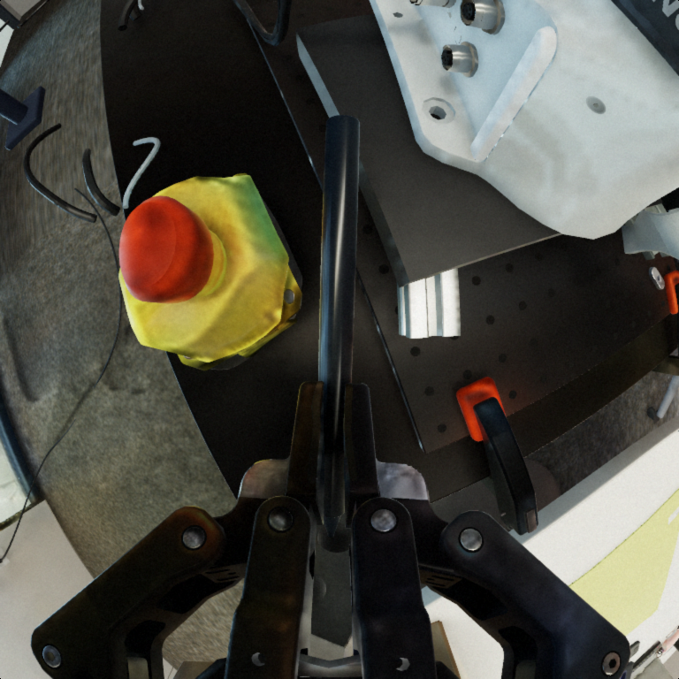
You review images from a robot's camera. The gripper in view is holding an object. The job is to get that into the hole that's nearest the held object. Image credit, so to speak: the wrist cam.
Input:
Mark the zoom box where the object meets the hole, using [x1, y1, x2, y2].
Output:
[300, 480, 410, 590]
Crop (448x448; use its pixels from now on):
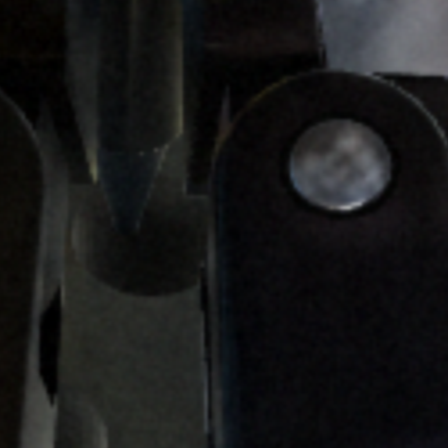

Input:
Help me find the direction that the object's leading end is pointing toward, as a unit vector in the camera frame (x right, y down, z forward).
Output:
[-0.03, 0.98, 0.20]

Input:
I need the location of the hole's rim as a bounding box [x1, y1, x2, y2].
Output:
[72, 173, 229, 296]

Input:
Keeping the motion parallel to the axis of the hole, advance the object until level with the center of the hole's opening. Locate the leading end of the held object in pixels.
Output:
(125, 247)

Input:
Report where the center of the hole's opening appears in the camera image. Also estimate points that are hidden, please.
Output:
(150, 233)

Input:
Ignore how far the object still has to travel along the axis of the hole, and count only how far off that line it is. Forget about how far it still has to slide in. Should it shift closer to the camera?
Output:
No

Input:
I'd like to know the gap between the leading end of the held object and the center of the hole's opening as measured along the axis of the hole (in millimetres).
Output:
3.1 mm

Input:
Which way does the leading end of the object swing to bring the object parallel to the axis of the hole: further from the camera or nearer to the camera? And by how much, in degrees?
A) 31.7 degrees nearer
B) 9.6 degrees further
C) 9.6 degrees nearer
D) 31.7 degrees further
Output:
B

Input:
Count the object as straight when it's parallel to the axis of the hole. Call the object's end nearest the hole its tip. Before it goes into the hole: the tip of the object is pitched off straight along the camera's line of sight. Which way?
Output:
Toward the lens

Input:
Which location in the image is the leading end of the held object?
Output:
(125, 229)

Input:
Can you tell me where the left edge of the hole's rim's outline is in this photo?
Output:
(71, 230)

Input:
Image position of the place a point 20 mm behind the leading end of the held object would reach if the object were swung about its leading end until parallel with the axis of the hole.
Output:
(127, 99)
